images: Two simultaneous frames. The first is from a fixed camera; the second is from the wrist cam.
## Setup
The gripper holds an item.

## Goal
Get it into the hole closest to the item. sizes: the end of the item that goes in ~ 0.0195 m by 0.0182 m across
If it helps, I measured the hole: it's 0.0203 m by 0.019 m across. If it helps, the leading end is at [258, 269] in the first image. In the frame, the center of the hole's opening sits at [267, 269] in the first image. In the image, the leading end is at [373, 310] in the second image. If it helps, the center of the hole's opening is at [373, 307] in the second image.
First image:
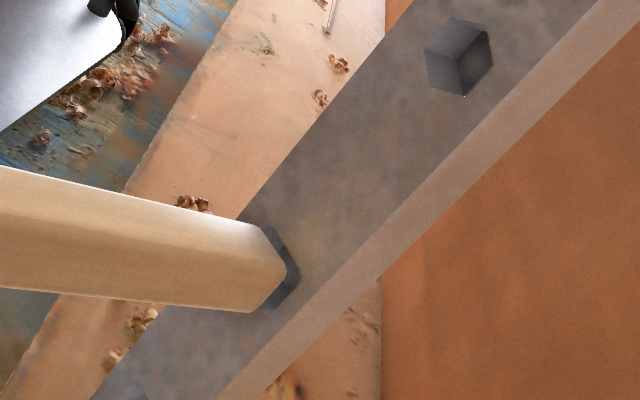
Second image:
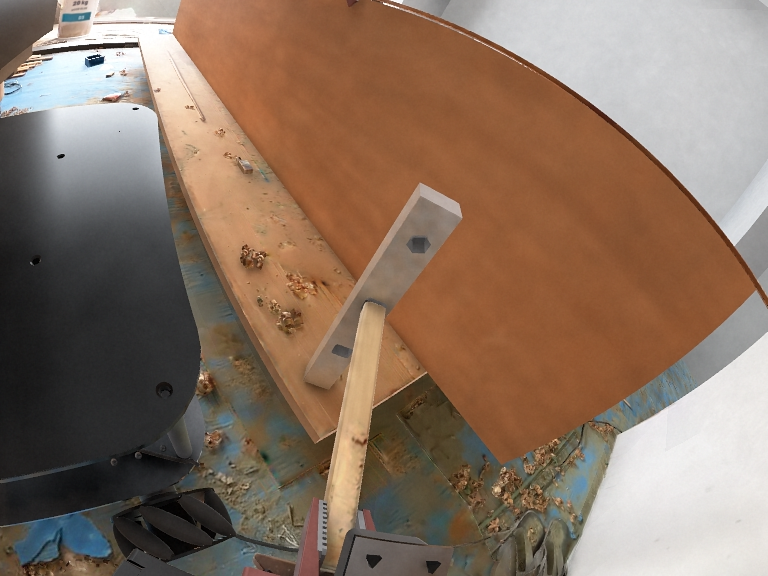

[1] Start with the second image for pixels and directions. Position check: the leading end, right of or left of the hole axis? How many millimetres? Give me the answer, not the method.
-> left, 0.1 mm
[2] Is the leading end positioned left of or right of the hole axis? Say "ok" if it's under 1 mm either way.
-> ok
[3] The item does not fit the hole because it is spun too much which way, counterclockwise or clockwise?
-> counterclockwise
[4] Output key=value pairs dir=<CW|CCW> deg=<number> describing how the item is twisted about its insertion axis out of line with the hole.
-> dir=CCW deg=6
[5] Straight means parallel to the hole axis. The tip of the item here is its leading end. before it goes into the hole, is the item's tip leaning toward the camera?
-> no
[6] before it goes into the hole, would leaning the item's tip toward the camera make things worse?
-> no
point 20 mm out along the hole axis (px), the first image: [214, 274]
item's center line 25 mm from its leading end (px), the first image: [194, 258]
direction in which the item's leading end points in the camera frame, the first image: [0.57, 0.18, 0.80]
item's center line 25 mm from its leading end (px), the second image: [370, 327]
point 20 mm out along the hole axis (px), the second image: [371, 323]
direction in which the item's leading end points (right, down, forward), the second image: [0.07, -0.53, 0.85]
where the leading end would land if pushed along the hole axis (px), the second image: [373, 307]
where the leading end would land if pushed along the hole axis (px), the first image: [267, 268]
